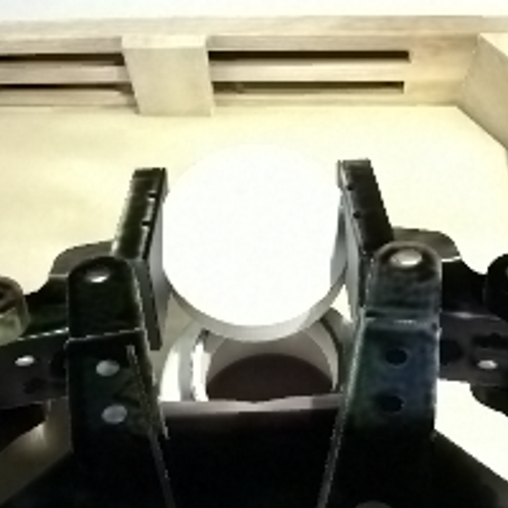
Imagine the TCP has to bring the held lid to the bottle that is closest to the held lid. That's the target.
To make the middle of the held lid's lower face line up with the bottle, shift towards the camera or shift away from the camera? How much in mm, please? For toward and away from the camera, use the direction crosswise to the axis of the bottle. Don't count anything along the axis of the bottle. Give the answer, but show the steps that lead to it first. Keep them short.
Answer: Lower end at (255, 250), bottle at (268, 366)
Gap along the axis ≈ 19.1 mm
Pushed straight on, it lands at (258, 281)
Its miss has a component of 85.6 px away from the camera
Scale that way ≈ 4.12 px/mm
Offset = 85.6 / 4.12 = 20.8 mm
Answer: 20.8 mm towards

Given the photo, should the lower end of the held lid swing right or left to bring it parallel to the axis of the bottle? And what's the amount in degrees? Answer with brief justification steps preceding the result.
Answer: Lower end at (255, 250)
10 mm back along its center line: (254, 232)
If it were straight, that would be at (254, 231)
The difference has a component of 0.1 px left
At about 4.98 px/mm, that's 0.1 / 4.98 = 0.0 mm
Its top leans asin(0.0 / 10) = 0° that way
Answer: 0 degrees
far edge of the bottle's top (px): (262, 293)
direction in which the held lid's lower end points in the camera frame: [0.08, 0.52, 0.85]
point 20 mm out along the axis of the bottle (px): (266, 342)
